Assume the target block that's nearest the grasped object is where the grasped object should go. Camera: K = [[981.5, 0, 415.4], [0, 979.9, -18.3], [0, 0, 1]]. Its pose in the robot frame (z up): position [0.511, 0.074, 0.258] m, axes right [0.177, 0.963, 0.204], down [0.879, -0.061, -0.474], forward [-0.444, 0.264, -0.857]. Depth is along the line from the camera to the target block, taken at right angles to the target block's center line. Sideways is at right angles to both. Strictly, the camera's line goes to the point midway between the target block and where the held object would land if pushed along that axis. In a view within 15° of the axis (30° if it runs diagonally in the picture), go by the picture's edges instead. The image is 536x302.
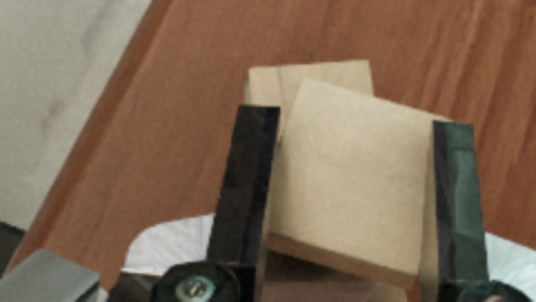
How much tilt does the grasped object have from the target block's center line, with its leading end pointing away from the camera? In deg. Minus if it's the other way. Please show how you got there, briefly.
Leading end at (353, 192)
10 mm back along its center line: (356, 177)
If it were straight, that would be at (361, 176)
The difference has a component of 3.1 px closer to the camera
At about 5.33 px/mm, that's 3.1 / 5.33 = 0.6 mm
Its top leans asin(0.6 / 10) = 3° that way, so its leading end points farther from the camera
Answer: 3

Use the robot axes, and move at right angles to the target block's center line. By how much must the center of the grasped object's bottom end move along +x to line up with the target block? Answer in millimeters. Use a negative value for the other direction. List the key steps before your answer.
Move right ≈ -7.4 mm, along [0.53, 0.85, 0.00]
Move farther from the camera ≈ -3.4 mm, along [-0.85, 0.53, 0.00]
x: -7.4 × 0.53 + -3.4 × -0.85 = -1.0 mm
Answer: -1.0

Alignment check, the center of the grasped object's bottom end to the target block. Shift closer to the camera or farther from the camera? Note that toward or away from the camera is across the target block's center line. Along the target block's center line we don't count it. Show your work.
Leading end at (353, 192), target block at (307, 199)
Gap along the axis ≈ 4.7 mm
Pushed straight on, it lands at (349, 199)
Its miss has a component of 17.1 px farther from the camera
Scale that way ≈ 5.08 px/mm
Offset = 17.1 / 5.08 = 3.4 mm
Answer: closer

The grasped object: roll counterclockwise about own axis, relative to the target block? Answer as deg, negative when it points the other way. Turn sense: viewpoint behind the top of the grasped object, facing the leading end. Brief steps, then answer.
Across its leading end, its midline runs from (277, 170) to (428, 214)
Matched to the target block, that would run from (273, 193) to (431, 191)
So it's rolled about 17° clockwise
Answer: -17

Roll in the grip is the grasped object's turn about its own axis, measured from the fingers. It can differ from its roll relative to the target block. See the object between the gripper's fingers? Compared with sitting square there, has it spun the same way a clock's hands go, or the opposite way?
It has spun the same way as a clock's hands, by 12°.

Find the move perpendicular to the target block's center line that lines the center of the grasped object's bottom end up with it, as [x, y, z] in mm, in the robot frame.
[-1.1, -8.1, 0.0]

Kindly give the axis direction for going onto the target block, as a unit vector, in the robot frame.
[0.00, 0.00, -1.00]

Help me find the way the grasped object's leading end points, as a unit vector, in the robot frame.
[-0.01, 0.09, -1.00]

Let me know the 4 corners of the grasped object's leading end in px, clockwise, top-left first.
(301, 101), (447, 143), (409, 291), (251, 245)

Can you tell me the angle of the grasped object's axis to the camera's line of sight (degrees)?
16°

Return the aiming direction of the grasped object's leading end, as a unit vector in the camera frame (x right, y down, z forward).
[-0.11, 0.46, 0.88]

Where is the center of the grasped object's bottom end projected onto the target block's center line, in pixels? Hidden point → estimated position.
(310, 192)
